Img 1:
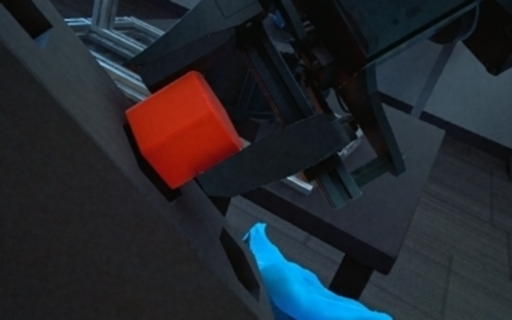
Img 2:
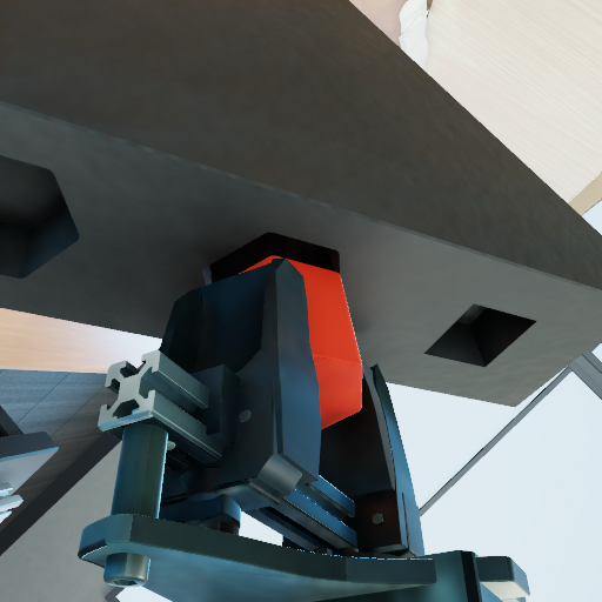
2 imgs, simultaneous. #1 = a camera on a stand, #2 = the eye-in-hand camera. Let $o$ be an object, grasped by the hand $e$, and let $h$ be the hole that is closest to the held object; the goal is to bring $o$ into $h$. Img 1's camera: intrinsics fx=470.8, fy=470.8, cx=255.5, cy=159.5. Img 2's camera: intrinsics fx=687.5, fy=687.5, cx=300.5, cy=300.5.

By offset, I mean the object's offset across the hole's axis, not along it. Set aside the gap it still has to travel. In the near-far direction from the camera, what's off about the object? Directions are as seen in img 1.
It's too far from the camera.
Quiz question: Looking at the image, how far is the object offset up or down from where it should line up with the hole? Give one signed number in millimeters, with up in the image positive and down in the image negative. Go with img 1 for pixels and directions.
+3.8 mm
